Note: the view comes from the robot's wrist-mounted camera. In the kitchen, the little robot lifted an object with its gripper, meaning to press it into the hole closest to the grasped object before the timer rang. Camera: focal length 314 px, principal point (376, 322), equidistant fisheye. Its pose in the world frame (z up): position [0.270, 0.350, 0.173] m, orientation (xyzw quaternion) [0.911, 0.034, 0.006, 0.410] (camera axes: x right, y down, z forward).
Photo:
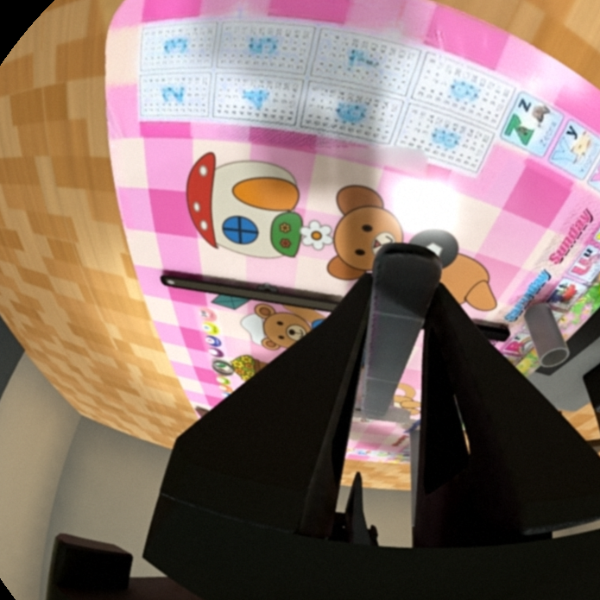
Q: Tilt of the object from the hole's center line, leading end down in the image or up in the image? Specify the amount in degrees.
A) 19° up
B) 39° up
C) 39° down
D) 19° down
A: D
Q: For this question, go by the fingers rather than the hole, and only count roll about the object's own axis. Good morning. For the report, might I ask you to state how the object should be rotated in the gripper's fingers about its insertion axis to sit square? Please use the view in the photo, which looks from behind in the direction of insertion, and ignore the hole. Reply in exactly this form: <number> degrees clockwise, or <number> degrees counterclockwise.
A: 5 degrees counterclockwise
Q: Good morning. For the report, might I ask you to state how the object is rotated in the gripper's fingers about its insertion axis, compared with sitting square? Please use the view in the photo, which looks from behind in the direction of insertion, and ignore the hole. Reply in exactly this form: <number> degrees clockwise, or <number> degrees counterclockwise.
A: 5 degrees clockwise
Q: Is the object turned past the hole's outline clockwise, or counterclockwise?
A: clockwise
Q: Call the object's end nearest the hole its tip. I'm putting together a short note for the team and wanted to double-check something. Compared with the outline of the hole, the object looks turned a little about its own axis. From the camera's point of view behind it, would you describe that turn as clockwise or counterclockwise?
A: Clockwise
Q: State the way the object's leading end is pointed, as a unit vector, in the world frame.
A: [-0.01, -0.98, -0.20]
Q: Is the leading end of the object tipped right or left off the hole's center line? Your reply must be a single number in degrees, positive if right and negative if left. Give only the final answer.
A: 8
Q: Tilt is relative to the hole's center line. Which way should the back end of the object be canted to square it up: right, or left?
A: It should be canted right.
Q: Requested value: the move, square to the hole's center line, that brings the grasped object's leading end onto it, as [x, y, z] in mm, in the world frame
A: [-4.2, 1.2, -0.6]
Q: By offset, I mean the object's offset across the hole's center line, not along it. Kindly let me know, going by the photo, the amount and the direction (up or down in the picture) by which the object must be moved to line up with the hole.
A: Up, 1.3 mm
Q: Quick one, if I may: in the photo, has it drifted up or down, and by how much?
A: Down, 1.3 mm
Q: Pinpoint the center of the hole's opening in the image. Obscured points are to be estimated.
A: (366, 412)
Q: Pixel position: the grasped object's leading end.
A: (372, 414)
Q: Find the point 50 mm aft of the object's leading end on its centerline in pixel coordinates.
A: (377, 395)
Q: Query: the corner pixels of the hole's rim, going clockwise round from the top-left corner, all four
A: (354, 407), (379, 411), (378, 416), (354, 413)
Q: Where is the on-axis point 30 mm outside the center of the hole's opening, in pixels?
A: (375, 416)
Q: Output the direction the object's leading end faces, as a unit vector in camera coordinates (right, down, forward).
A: [-0.07, 0.50, 0.86]
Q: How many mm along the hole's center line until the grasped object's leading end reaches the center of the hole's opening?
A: Unclear when looking along the axis: probably 0 to 7 mm. A side view would help.
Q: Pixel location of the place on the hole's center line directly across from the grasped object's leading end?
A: (367, 412)
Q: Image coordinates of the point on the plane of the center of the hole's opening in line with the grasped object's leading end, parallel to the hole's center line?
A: (372, 413)
